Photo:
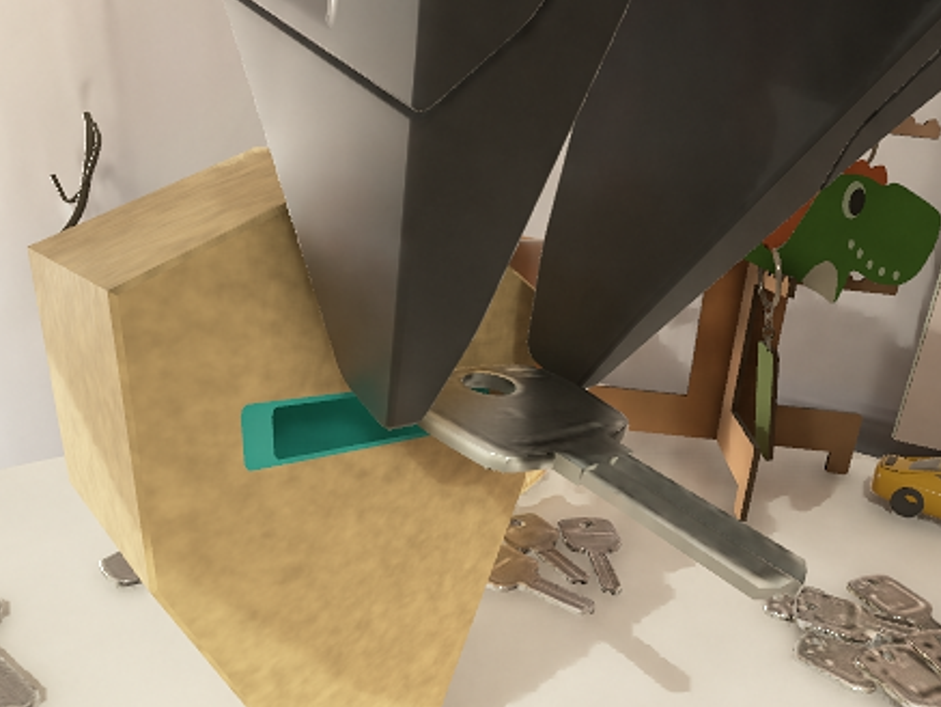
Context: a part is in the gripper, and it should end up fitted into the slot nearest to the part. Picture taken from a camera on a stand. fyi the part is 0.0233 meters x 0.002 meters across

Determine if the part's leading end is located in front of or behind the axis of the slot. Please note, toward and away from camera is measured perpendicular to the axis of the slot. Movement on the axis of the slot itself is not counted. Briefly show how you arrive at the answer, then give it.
Leading end at [460, 373], slot at [385, 416]
Gap along the axis ≈ 7.0 mm
Pushed straight in, it lands at [427, 361]
Its miss has a component of 15.3 px away from the viewer
Scale that way ≈ 6.54 px/mm
Offset = 15.3 / 6.54 = 2.3 mm
Answer: Behind

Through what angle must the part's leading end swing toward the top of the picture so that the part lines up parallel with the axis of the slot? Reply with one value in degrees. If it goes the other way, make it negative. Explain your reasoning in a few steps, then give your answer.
Leading end at [460, 373]
30 mm back along its center line: [646, 491]
If it were straight, that would be at [656, 448]
The difference has a component of 42.7 px toward the bottom of the picture
At about 10.3 px/mm, that's 42.7 / 10.3 = 4.1 mm
Its back end leans asin(4.1 / 30) = 8° that way, so its leading end points toward the top of the picture
Answer: -8

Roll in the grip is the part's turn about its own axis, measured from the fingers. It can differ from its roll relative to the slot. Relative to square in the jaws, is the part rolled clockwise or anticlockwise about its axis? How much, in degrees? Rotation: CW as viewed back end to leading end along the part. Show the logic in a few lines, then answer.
Across its leading end, its midline runs from [459, 381] to [461, 366]
Square in the fingers, that would run from [460, 381] to [461, 366]
So it's rolled about 2° clockwise
Answer: 2 deg clockwise

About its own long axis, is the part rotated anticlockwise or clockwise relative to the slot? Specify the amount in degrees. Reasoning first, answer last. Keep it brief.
Across its leading end, its midline runs from [459, 381] to [461, 366]
Matched to the slot, that would run from [459, 381] to [462, 366]
So it's rolled about 1° anticlockwise
Answer: 1 deg anticlockwise
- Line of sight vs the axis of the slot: 36 deg
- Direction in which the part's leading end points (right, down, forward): [-0.73, -0.45, 0.52]
